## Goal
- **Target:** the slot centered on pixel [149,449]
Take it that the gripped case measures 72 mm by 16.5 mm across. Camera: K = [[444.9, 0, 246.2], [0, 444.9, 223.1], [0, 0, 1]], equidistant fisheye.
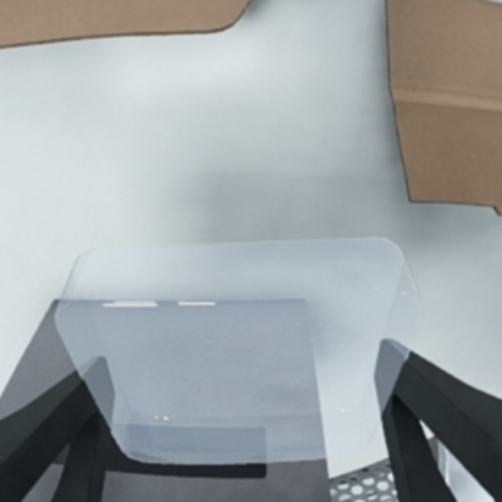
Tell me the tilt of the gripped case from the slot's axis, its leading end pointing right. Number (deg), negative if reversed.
+1.3
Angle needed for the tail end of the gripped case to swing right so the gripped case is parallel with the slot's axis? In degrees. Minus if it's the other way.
+1.3
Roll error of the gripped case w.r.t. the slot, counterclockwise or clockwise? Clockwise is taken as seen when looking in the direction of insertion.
counterclockwise
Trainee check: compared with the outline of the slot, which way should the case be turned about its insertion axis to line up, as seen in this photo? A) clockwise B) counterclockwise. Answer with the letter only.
A
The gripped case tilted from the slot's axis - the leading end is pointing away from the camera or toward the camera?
away
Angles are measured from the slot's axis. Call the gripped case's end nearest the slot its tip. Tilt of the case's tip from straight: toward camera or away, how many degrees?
Away, 8.4°
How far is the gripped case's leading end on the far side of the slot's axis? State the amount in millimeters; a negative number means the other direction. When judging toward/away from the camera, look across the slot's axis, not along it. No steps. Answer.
-8.2
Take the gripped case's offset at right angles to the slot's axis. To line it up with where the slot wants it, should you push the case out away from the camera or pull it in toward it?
Push out
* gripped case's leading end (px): x=246, y=440
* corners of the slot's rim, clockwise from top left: x=53, y=416, x=266, y=427, x=266, y=478, x=36, y=461
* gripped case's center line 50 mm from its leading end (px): x=240, y=342
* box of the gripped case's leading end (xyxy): [139, 410, 355, 463]
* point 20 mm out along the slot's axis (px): x=136, y=412
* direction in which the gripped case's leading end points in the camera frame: [0.02, 0.80, 0.60]
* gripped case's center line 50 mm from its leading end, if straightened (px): x=237, y=318
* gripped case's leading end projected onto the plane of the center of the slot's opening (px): x=247, y=451
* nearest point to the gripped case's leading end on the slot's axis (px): x=145, y=438
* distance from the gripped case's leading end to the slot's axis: 31.6 mm
